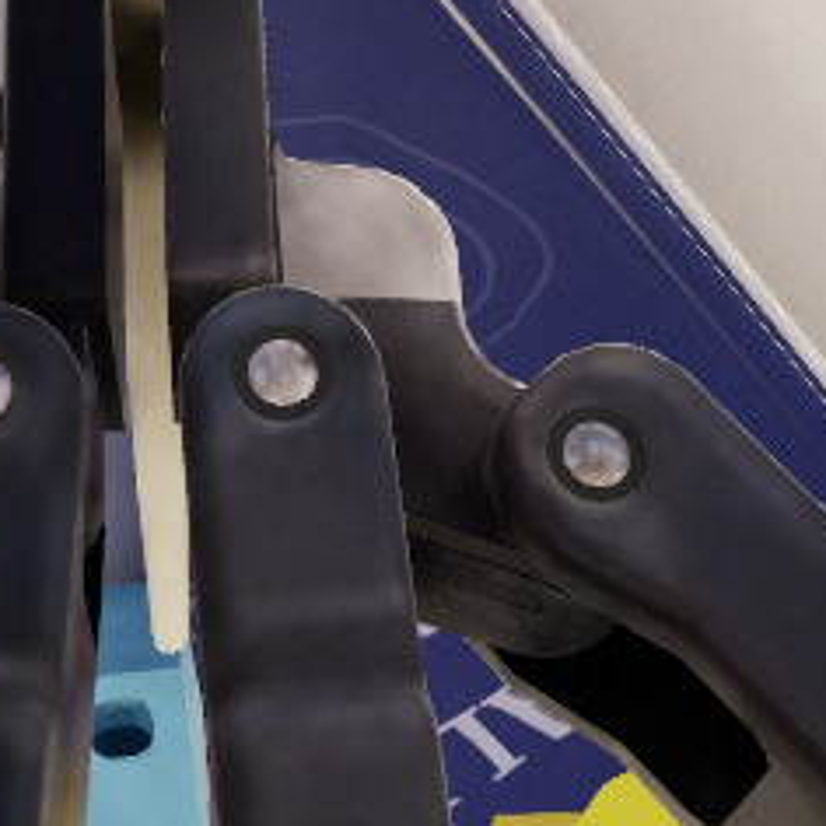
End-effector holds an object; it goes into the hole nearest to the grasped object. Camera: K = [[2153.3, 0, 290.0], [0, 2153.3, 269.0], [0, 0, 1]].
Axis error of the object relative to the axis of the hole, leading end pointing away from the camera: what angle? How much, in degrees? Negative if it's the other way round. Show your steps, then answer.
Leading end at [170, 641]
50 mm back along its center line: [161, 483]
If it were straight, that would be at [172, 494]
The difference has a component of 11.4 px further from the camera
At about 8.83 px/mm, that's 11.4 / 8.83 = 1.3 mm
Its rear end leans asin(1.3 / 50) = 1° that way, so its leading end points nearer to the camera
=> -1

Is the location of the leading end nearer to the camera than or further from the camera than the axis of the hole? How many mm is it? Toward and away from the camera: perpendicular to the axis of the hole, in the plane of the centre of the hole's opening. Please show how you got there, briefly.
Leading end at [170, 641], hole at [121, 727]
Gap along the axis ≈ 16.7 mm
Pushed straight in, it lands at [170, 681]
Its miss has a component of 44.9 px further from the camera
Scale that way ≈ 7.41 px/mm
Offset = 44.9 / 7.41 = 6.1 mm
=> 6.1 mm further

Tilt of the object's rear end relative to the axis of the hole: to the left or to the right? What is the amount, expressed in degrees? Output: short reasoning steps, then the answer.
Leading end at [170, 641]
50 mm back along its center line: [161, 483]
If it were straight, that would be at [172, 494]
The difference has a component of 10.6 px to the left
At about 9.49 px/mm, that's 10.6 / 9.49 = 1.1 mm
Its rear end leans asin(1.1 / 50) = 1° that way, so its leading end points to the right
=> 1 degree left
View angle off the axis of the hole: 16 degrees
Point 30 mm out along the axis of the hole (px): [116, 658]
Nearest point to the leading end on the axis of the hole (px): [118, 690]
